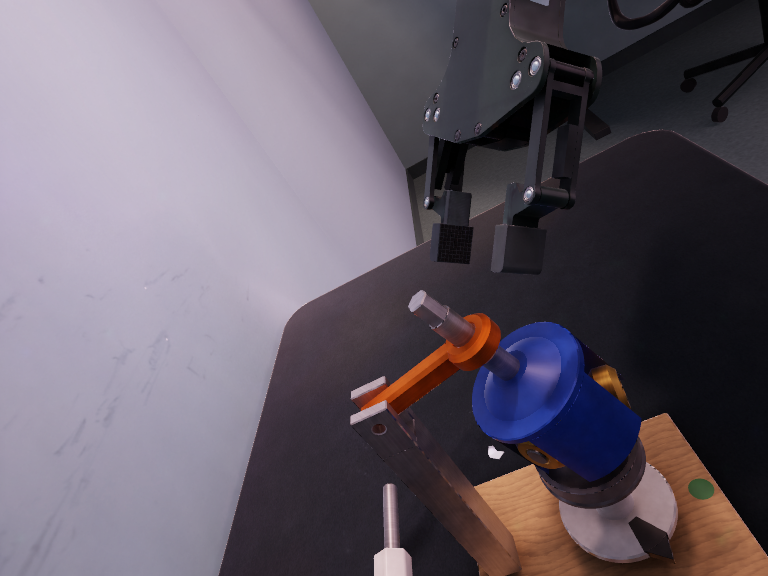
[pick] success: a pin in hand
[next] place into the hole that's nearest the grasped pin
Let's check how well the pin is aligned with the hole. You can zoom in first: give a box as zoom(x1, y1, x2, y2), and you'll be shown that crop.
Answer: zoom(310, 380, 490, 560)
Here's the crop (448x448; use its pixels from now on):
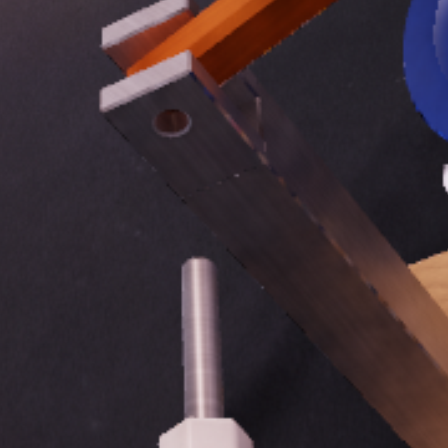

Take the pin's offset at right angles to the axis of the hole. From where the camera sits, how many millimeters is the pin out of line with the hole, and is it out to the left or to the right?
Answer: 4 mm, to the right

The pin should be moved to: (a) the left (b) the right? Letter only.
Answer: a

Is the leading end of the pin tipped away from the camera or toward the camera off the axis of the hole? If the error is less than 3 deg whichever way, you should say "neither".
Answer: Toward

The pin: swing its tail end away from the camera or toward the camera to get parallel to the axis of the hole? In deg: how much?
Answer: Toward, 5 deg

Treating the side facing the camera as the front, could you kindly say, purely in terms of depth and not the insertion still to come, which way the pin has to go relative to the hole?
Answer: Toward the front

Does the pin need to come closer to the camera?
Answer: Yes.

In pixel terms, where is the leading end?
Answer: (198, 263)

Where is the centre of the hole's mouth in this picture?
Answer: (171, 122)

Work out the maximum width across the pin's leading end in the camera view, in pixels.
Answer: 35 px

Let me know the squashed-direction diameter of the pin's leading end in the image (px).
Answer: 19 px

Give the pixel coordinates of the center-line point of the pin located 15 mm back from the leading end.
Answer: (202, 350)

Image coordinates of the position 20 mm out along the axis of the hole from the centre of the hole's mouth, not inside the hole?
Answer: (174, 211)

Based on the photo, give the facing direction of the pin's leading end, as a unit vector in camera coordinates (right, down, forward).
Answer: [-0.03, -0.61, 0.79]

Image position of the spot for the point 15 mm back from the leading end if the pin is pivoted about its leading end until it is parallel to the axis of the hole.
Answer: (202, 346)

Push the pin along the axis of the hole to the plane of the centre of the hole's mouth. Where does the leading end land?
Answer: (192, 128)
